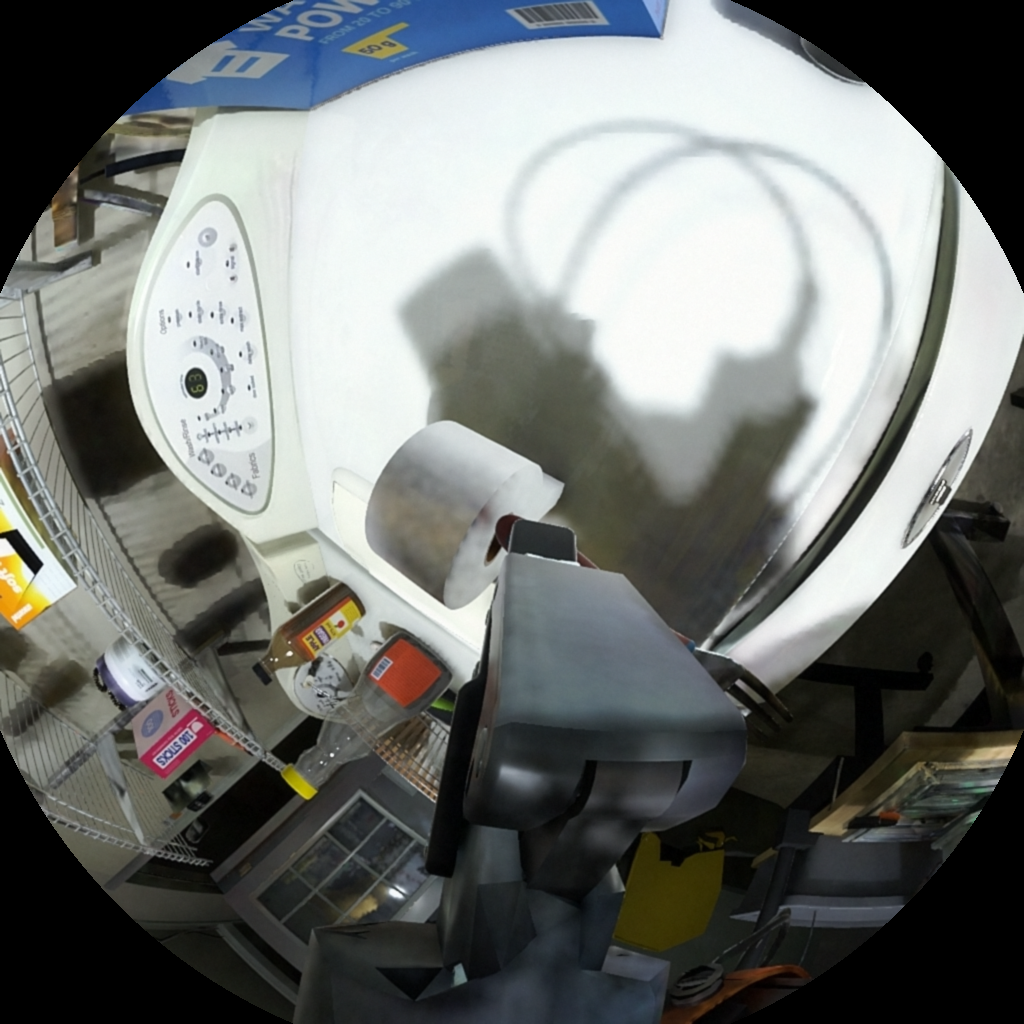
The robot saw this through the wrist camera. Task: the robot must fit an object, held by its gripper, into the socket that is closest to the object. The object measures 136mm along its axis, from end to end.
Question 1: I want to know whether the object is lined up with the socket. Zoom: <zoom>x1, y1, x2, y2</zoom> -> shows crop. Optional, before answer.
<zoom>400, 420, 550, 570</zoom>
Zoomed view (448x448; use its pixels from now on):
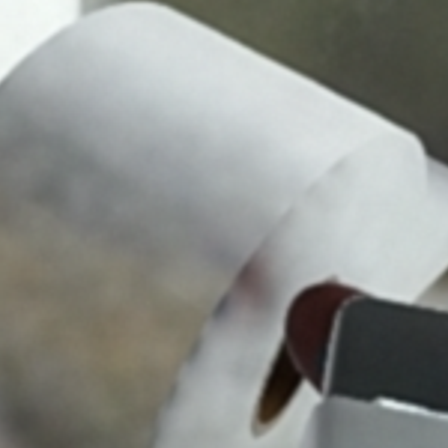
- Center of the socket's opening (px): x=294, y=359
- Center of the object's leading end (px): x=291, y=304
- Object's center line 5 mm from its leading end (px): x=320, y=325
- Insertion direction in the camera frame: [-0.82, -0.49, 0.29]
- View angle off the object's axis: 67°
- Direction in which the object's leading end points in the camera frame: [-0.75, -0.54, 0.37]
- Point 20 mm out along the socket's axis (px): x=408, y=429
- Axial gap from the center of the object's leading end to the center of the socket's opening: 2 mm
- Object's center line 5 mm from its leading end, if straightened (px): x=323, y=323
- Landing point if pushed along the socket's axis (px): x=281, y=298
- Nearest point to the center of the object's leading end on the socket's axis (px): x=304, y=365
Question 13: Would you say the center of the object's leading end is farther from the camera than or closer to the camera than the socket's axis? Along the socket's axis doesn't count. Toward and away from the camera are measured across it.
Closer
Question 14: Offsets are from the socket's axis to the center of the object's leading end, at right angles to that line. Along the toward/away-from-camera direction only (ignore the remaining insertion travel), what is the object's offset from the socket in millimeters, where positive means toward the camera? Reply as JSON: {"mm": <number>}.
{"mm": 20}
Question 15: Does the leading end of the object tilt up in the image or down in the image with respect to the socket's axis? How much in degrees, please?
Up, 5°
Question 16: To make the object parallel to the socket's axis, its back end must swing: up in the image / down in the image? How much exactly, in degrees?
Up, 5°
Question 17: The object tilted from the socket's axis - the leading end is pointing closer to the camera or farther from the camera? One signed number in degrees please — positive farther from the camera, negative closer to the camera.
+5
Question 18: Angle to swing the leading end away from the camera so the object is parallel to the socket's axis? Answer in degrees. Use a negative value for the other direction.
-5
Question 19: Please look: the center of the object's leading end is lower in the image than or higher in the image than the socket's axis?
Higher
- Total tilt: 7°
